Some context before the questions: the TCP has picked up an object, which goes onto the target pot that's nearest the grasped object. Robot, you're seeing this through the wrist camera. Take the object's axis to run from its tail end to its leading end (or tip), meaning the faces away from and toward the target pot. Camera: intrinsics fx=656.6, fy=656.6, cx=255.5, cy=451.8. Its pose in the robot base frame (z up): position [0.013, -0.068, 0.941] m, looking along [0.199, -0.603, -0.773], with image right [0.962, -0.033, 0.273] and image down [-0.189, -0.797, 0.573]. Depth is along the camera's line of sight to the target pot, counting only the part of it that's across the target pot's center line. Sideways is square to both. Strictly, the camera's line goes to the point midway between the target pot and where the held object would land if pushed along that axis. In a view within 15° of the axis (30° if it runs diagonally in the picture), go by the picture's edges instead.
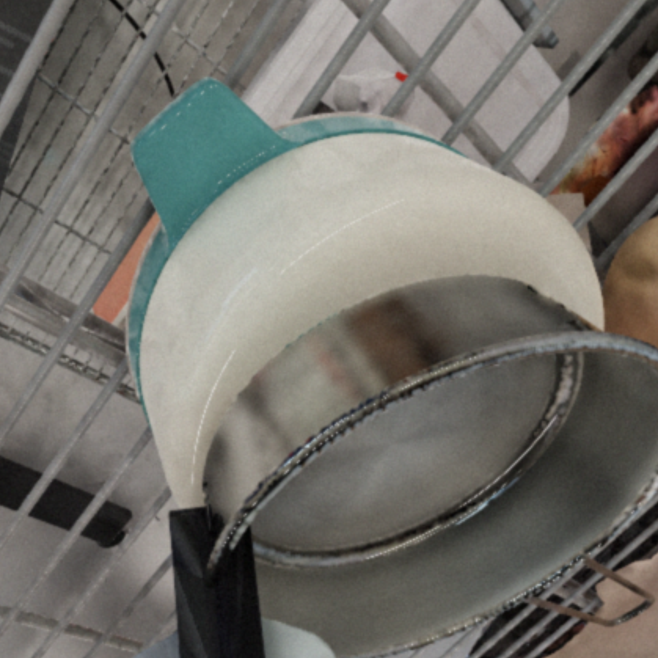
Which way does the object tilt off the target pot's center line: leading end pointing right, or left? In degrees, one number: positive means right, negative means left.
5.8
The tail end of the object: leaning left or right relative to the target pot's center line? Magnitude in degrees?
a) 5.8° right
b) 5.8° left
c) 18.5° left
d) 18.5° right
b
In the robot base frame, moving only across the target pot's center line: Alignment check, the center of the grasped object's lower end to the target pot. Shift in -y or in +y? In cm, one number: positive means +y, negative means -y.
-0.84
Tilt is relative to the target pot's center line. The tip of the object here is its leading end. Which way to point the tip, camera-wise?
Away from the camera.
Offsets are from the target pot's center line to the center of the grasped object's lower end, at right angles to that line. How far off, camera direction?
13.2 mm too close to the camera.
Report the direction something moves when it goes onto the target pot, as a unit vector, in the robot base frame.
[0.00, 0.00, -1.00]
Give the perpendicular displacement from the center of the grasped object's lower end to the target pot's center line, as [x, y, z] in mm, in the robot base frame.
[11.1, -8.4, 0.0]
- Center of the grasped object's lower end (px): (389, 439)
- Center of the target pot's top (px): (404, 429)
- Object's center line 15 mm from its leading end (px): (418, 489)
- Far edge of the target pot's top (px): (484, 532)
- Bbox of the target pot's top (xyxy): [193, 208, 600, 584]
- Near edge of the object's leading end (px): (294, 331)
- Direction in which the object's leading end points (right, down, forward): [-0.29, -0.72, 0.63]
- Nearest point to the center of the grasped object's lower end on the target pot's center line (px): (429, 459)
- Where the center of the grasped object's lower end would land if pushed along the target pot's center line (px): (366, 409)
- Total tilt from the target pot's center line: 11.5°
